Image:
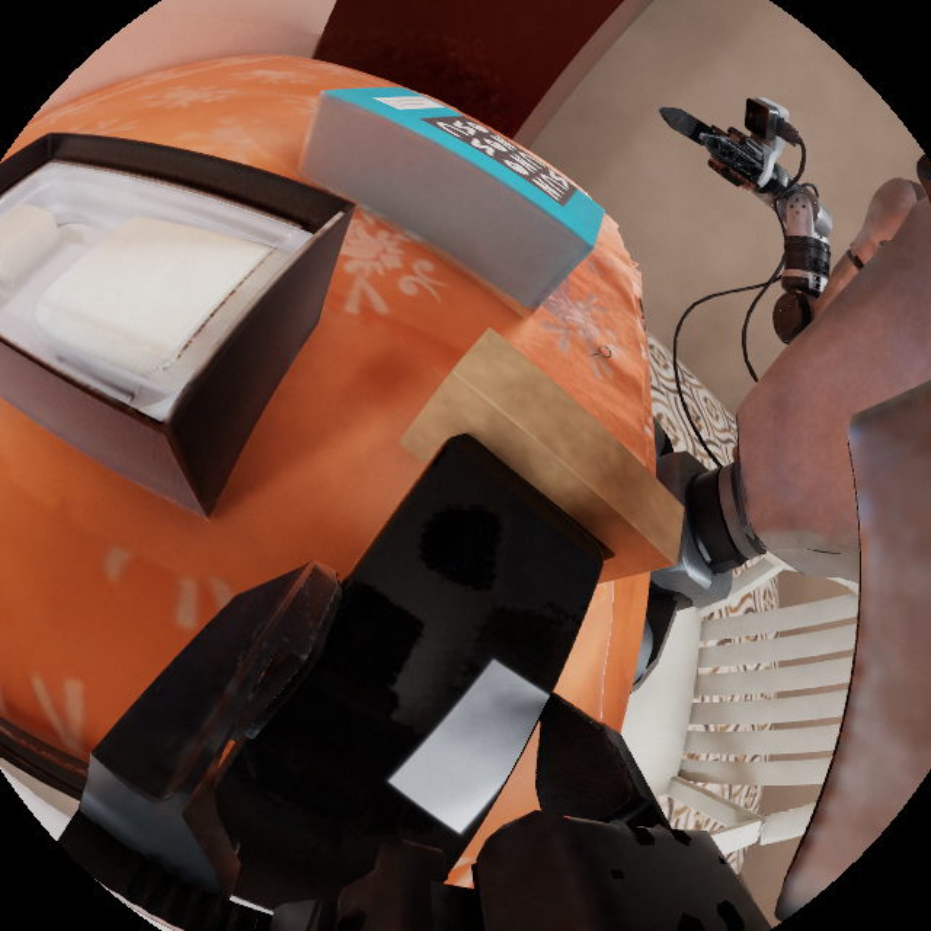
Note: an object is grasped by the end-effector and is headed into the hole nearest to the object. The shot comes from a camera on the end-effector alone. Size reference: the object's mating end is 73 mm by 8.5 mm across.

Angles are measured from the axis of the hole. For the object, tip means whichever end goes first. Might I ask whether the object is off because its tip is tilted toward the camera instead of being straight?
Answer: Yes
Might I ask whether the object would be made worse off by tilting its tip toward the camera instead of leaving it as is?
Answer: Yes
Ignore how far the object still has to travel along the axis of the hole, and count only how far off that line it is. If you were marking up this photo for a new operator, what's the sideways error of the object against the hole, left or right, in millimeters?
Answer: Left, 2 mm
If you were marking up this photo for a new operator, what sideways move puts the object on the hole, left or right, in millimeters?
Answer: Right, 2 mm
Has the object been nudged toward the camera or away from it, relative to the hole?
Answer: Toward it
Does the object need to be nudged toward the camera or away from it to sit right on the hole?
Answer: Away from it
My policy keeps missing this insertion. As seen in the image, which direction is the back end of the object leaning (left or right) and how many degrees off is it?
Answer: Left, 2 degrees
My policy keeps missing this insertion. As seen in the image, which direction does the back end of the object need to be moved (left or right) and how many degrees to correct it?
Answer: Right, 2 degrees
